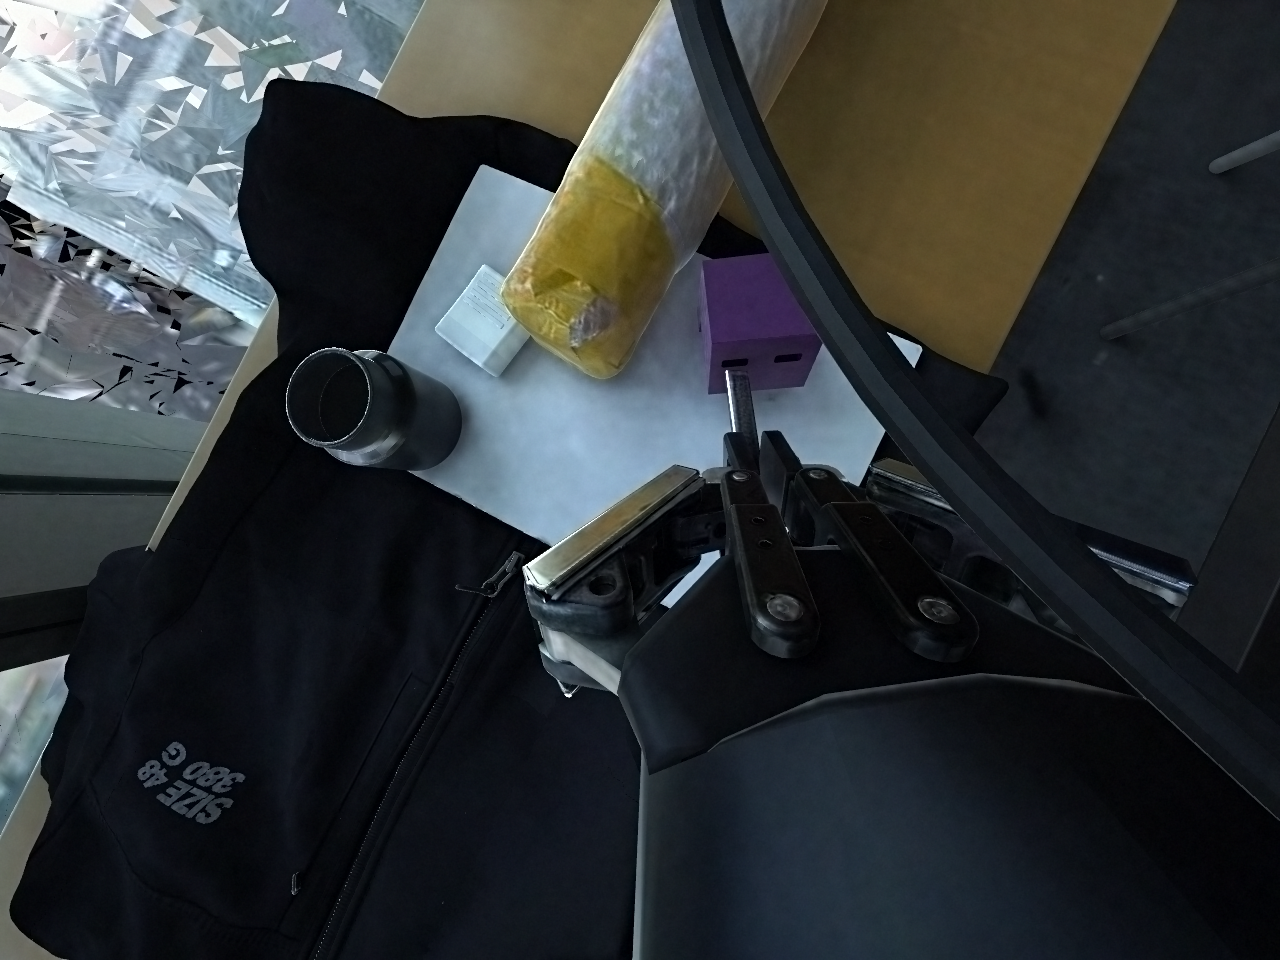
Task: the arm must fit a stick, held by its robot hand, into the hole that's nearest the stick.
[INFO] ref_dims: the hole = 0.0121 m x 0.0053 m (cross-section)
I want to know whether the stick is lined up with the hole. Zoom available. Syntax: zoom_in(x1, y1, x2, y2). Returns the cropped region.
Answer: zoom_in(670, 330, 780, 440)
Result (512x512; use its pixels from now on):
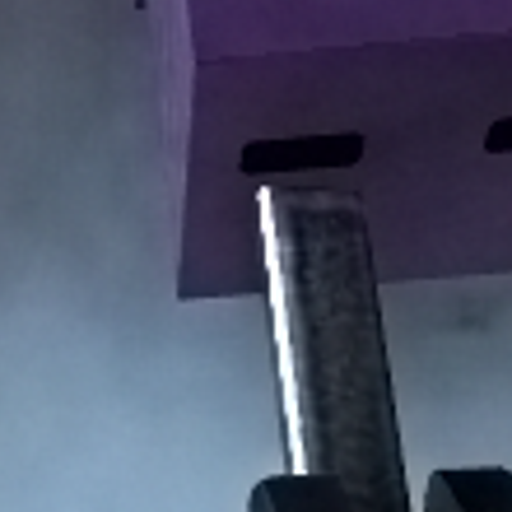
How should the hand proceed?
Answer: Twist the stick 13.0 degrees counterclockwise, as seen from its tail end. Then guide it straight in.
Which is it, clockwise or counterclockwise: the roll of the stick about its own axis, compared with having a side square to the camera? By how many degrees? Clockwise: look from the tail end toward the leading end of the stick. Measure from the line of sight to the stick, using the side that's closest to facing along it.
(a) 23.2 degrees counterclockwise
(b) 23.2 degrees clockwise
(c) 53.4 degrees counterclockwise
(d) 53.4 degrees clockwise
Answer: b
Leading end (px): (306, 195)
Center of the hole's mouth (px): (301, 153)
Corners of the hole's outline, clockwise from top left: (242, 142), (367, 131), (360, 165), (238, 176)
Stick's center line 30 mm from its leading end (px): (343, 463)
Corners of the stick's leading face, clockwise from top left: (260, 180), (365, 186), (351, 210), (248, 205)
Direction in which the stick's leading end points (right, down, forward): [-0.02, -0.92, 0.38]
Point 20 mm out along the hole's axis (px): (325, 326)
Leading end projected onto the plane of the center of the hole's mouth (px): (300, 153)
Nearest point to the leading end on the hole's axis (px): (307, 196)
